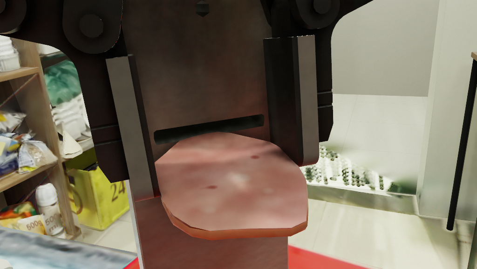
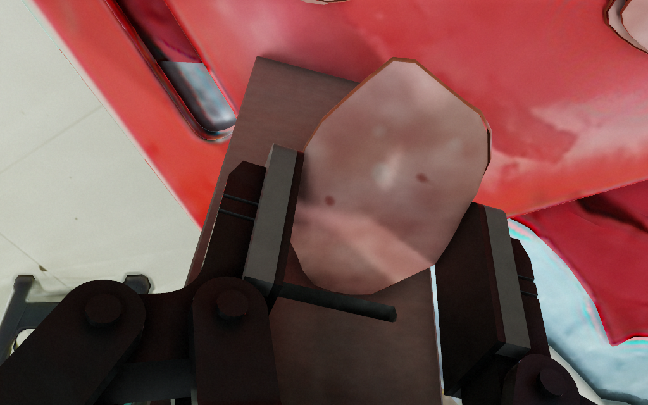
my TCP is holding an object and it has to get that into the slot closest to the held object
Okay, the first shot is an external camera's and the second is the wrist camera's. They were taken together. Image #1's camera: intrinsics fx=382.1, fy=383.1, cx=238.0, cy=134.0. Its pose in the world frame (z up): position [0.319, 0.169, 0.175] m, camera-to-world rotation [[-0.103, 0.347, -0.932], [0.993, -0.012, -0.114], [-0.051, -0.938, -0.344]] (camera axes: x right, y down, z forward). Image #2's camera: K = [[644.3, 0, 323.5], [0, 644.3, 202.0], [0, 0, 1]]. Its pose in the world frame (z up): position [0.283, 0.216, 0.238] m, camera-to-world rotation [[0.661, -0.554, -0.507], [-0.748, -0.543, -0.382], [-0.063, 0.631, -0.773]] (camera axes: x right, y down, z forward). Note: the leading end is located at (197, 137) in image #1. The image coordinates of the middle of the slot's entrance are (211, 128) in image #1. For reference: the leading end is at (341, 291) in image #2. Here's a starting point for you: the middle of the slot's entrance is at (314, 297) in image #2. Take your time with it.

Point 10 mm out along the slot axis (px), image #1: (220, 136)
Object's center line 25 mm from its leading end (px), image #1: (219, 164)
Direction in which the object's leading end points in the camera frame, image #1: [-0.36, -0.32, 0.88]
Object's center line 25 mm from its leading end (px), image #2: (370, 217)
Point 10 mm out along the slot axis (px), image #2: (324, 270)
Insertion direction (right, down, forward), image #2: [-0.25, 0.74, 0.62]
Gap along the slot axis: 2.1 mm
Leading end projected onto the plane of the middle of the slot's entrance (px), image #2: (339, 296)
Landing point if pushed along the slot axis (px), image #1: (196, 136)
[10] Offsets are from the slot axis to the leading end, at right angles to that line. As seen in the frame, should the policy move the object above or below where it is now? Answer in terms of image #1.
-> Above
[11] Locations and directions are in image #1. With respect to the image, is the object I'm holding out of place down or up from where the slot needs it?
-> down
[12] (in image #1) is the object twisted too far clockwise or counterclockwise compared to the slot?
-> counterclockwise
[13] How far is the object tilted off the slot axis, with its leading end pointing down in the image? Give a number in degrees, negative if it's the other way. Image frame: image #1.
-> -1.1
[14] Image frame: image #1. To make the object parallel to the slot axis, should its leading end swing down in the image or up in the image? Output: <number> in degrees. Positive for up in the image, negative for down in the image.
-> -1.1
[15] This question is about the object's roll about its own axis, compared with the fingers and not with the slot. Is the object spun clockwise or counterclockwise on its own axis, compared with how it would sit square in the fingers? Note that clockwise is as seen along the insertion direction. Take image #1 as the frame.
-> Counterclockwise
